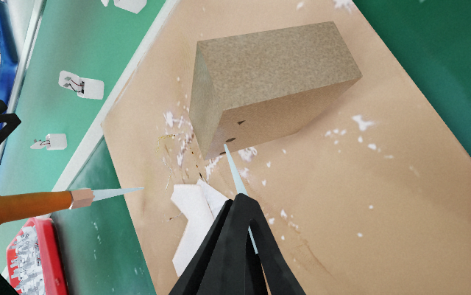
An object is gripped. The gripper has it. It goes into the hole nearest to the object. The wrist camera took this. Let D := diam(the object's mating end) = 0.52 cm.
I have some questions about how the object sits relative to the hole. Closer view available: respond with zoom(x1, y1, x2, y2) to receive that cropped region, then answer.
zoom(200, 110, 300, 210)
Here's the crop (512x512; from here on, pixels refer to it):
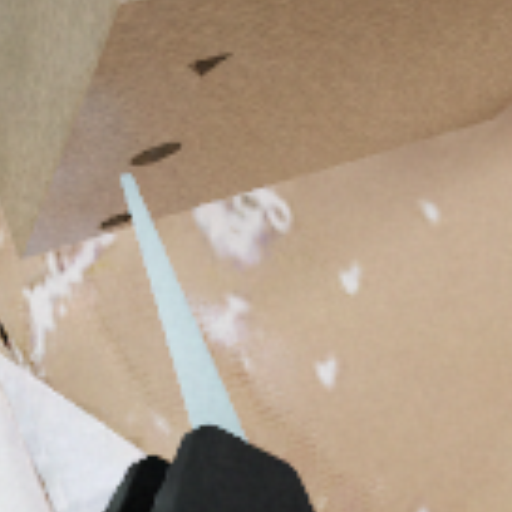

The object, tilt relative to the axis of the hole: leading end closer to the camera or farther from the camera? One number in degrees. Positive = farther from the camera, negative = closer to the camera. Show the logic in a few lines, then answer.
If it were straight, the object would be seen about 75° from end-on
It's seen about 68° from end-on
Its rear end leans 75 - 68 = 7° closer to the camera, so its leading end points farther from the camera
So: 7

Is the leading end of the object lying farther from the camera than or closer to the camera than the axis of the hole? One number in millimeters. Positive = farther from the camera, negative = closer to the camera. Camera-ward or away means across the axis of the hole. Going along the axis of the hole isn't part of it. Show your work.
Leading end at (126, 176), hole at (155, 154)
Gap along the axis ≈ 1.1 mm
Pushed straight in, it lands at (123, 168)
Its miss has a component of 2.1 px farther from the camera
Scale that way ≈ 2.17 px/mm
Offset = 2.1 / 2.17 = 1.0 mm
So: 1.0
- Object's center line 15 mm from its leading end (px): (165, 287)
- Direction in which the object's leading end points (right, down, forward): [-0.33, -0.88, 0.35]
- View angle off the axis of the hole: 75 degrees
